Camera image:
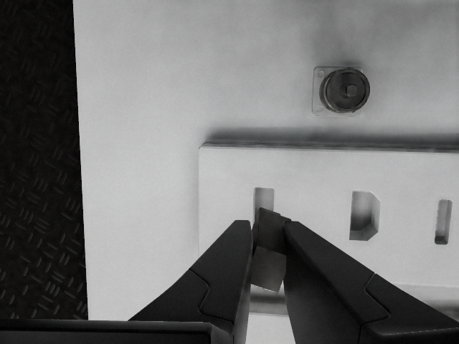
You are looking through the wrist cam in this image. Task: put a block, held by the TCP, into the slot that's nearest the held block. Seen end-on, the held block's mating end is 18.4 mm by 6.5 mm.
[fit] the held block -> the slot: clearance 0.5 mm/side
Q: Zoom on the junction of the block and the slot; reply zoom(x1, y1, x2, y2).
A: zoom(180, 140, 340, 300)
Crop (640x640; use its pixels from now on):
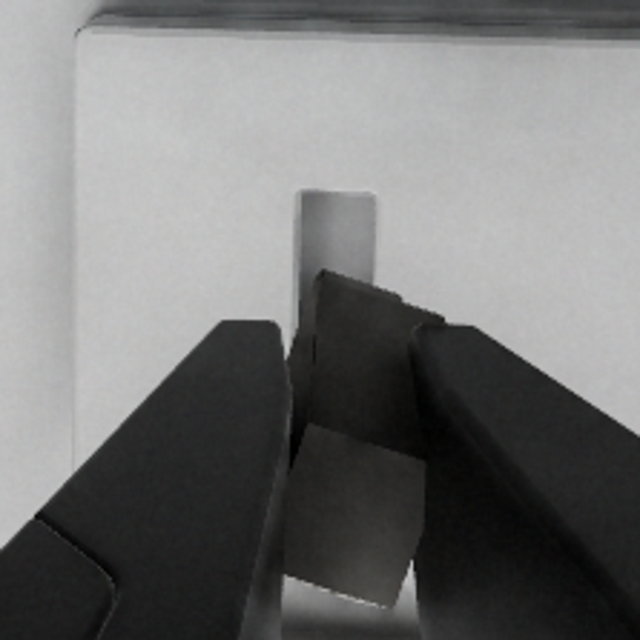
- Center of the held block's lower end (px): (321, 392)
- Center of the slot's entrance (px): (333, 291)
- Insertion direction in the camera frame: [0.11, -0.17, 0.98]
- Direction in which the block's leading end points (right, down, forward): [0.00, -0.14, 0.99]
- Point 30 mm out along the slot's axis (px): (319, 396)
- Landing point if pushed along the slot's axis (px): (334, 293)
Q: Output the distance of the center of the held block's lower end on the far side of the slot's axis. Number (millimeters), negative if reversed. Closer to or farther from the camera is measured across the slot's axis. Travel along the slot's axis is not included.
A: 0
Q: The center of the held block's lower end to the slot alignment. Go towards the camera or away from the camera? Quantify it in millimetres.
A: 0 mm
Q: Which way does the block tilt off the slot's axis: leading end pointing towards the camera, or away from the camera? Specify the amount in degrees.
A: 2° away
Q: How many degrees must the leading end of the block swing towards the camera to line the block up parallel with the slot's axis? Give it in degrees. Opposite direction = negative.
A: 2
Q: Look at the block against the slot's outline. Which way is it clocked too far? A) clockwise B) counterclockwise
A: A
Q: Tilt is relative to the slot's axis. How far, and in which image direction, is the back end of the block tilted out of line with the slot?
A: 6° to the right
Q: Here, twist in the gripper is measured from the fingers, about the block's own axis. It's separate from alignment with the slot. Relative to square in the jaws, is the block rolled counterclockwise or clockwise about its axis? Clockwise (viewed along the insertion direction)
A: Clockwise
